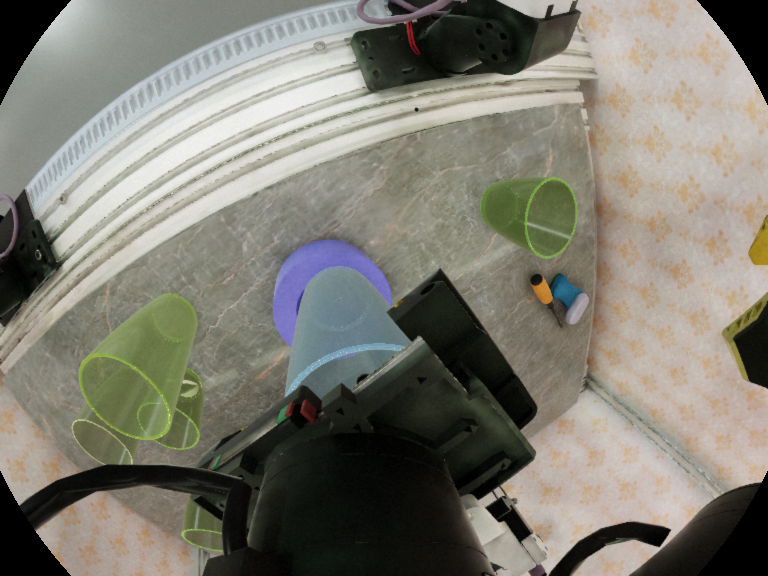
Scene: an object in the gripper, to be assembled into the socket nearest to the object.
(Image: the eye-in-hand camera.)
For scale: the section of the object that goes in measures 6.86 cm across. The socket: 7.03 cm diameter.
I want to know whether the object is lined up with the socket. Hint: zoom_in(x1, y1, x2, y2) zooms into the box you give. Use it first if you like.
zoom_in(230, 200, 430, 400)
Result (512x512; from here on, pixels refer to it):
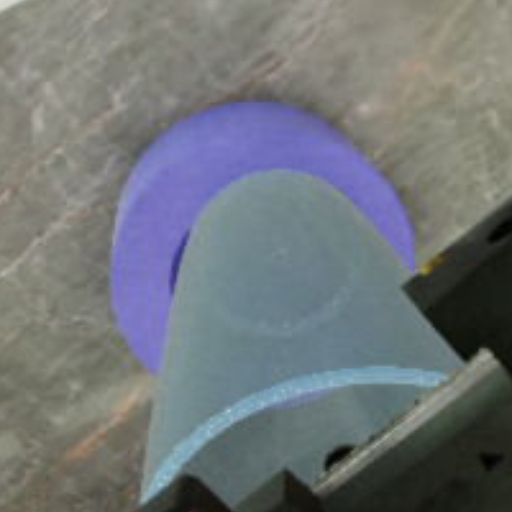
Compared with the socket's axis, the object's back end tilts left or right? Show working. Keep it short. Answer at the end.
Leading end at (277, 255)
50 mm back along its center line: (294, 325)
If it were straight, that would be at (304, 322)
The difference has a component of 10.3 px left
At about 3.41 px/mm, that's 10.3 / 3.41 = 3.0 mm
Its back end leans asin(3.0 / 50) = 3° that way, so its leading end points right
=> Left
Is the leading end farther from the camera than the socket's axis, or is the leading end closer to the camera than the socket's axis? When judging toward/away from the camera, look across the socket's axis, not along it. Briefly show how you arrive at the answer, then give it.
Leading end at (277, 255), socket at (266, 283)
Gap along the axis ≈ 3.7 mm
Pushed straight in, it lands at (275, 251)
Its miss has a component of 26.9 px closer to the camera
Scale that way ≈ 2.51 px/mm
Offset = 26.9 / 2.51 = 10.7 mm
=> Closer
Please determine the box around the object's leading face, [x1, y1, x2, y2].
[187, 168, 366, 333]
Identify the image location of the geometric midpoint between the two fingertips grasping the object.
(310, 429)
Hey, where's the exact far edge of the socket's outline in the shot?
(295, 359)
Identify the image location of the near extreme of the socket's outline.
(235, 196)
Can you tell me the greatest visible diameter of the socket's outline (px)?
192 px
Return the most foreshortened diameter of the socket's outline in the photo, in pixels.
172 px
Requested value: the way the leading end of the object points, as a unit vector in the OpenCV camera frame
[-0.24, -0.37, 0.90]
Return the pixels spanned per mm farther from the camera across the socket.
2.5
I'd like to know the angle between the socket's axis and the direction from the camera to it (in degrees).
27°
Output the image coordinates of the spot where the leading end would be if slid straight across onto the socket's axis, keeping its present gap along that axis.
(268, 287)
